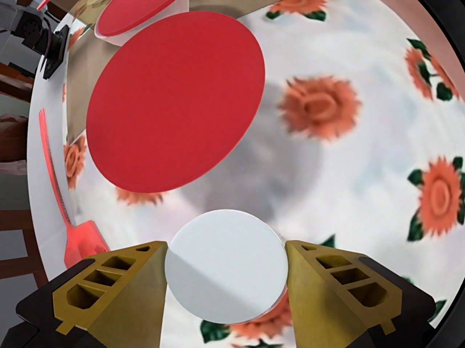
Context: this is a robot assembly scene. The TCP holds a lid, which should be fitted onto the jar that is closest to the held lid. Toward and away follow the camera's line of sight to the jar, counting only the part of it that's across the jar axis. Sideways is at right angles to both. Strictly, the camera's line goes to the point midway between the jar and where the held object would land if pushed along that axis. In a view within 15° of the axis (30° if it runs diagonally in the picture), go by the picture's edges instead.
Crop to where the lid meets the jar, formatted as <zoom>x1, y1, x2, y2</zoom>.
<zoom>100, 98, 350, 348</zoom>
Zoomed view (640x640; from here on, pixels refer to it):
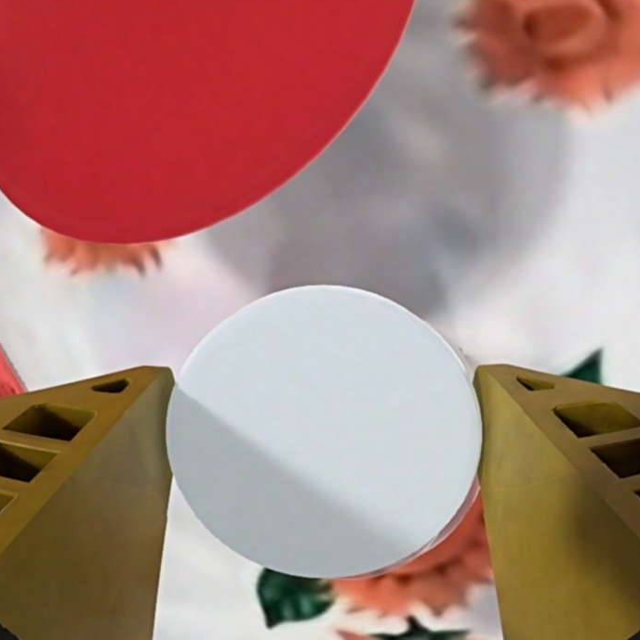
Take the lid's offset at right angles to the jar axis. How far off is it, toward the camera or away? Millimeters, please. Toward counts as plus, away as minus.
+14.1 mm
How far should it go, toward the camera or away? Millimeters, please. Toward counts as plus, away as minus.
-14.1 mm
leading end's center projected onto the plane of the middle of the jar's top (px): [333, 418]
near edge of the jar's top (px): [396, 394]
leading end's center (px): [323, 430]
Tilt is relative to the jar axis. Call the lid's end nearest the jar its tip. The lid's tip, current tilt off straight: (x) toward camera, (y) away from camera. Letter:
y
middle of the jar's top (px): [329, 486]
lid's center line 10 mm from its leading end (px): [323, 446]
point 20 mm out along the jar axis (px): [302, 529]
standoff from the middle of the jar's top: 8.0 mm
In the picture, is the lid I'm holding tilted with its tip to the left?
Yes
